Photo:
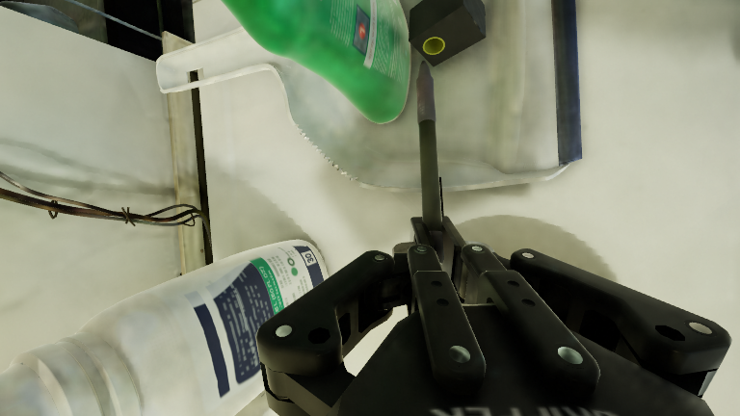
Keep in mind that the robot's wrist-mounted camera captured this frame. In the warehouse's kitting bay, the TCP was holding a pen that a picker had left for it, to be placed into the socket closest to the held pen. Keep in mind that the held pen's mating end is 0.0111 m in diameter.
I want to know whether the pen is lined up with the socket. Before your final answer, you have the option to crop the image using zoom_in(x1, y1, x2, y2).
zoom_in(370, 20, 480, 130)
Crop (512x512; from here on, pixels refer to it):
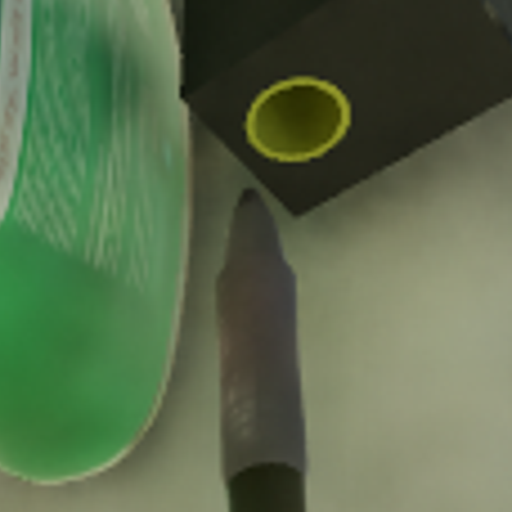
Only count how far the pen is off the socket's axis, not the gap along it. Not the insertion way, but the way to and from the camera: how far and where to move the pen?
1.9 mm farther from the camera
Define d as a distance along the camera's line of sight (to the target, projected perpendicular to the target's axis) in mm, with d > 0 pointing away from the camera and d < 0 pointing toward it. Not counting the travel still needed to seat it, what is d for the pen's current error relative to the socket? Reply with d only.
-1.9
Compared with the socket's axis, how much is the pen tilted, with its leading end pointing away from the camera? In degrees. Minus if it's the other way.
1.4
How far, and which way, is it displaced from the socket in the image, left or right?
6.4 mm left
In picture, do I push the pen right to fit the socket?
Yes
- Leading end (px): (249, 194)
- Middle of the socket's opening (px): (297, 121)
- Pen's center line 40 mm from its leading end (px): (262, 434)
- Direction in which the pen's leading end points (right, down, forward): [0.02, -0.94, 0.33]
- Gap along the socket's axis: 14.3 mm
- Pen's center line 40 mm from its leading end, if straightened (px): (243, 440)
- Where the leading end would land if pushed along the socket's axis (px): (251, 114)
